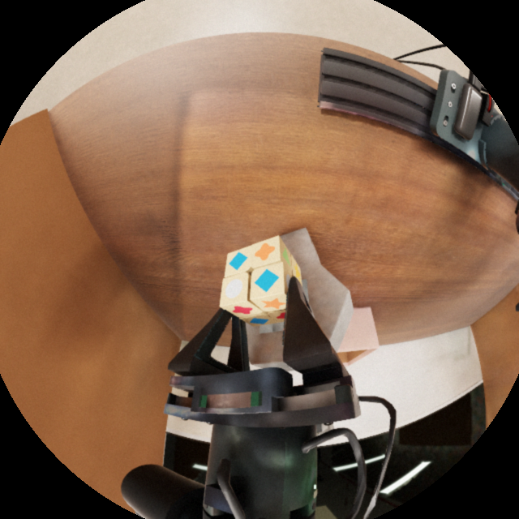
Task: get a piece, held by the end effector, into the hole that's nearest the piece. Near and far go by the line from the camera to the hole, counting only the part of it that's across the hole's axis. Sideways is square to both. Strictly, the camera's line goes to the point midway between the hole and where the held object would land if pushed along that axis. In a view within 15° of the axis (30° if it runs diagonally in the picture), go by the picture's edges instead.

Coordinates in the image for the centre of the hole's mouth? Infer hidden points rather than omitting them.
[283, 305]
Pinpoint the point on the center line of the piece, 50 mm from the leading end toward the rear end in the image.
[249, 270]
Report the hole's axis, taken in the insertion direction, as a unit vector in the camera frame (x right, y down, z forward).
[0.47, 0.61, 0.64]
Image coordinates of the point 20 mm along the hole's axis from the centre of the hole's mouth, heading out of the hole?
[275, 296]
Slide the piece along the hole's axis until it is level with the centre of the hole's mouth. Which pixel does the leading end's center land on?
[285, 306]
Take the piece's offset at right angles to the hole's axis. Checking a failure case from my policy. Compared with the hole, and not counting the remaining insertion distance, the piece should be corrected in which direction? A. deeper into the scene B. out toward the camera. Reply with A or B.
A
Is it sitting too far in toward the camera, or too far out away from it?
Too far in toward the camera
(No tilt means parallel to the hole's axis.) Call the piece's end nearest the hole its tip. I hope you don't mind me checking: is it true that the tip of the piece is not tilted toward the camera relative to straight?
Yes
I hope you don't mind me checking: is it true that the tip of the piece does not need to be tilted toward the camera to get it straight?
No
